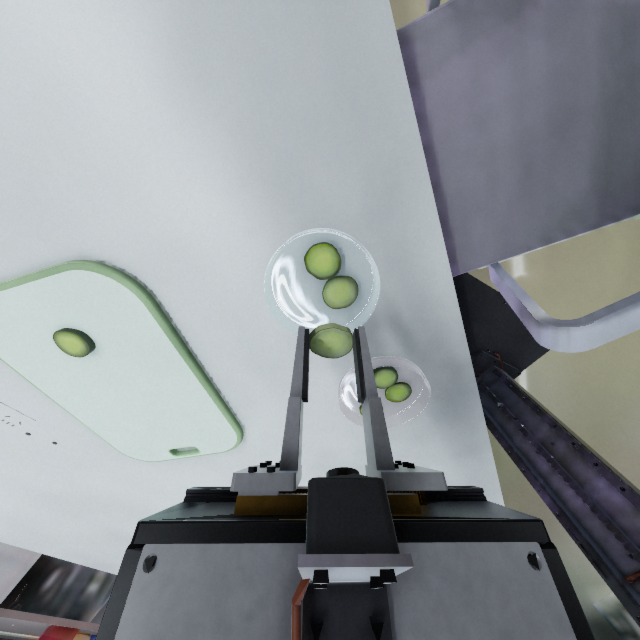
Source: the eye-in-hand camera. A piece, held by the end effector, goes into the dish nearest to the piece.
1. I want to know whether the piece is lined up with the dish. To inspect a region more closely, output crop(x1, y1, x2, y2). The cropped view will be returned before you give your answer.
crop(230, 200, 450, 420)
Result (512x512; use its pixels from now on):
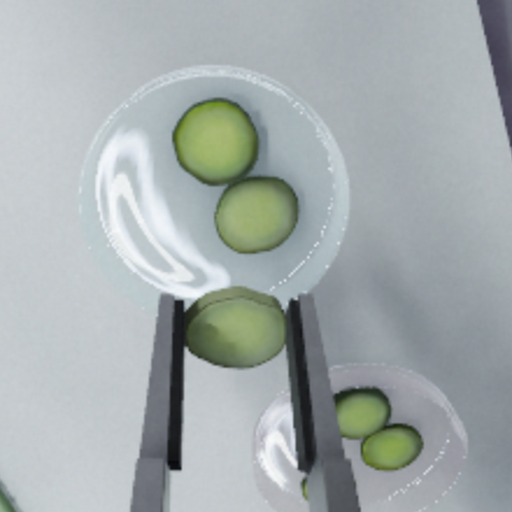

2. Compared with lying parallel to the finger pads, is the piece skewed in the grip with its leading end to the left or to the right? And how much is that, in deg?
Hard to tell from this view: probably between 17 deg left and 13 deg right. I'd look again from closer, or from another side.

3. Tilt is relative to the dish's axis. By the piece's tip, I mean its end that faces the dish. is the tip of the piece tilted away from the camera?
no

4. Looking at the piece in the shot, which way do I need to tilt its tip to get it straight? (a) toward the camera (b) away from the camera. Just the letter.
b

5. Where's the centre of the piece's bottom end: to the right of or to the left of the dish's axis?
Right

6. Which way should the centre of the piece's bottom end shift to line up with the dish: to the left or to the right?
Left

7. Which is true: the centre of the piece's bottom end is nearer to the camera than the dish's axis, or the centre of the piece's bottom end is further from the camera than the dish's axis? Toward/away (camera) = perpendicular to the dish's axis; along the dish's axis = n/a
Further

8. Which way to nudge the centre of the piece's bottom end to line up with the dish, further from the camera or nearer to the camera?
Nearer

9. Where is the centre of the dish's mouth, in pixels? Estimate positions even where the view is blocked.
(213, 217)

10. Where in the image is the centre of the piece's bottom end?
(233, 323)

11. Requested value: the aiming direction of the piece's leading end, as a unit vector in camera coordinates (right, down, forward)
[-0.01, -0.62, 0.79]

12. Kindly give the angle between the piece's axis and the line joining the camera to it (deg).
43 deg

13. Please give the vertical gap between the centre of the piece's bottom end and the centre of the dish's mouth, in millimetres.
37.2 mm

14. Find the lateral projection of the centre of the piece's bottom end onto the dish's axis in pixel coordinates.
(213, 262)

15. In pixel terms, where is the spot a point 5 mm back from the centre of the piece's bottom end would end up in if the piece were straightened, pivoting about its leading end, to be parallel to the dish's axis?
(234, 332)

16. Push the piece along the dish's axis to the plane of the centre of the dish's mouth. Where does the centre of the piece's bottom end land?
(229, 268)
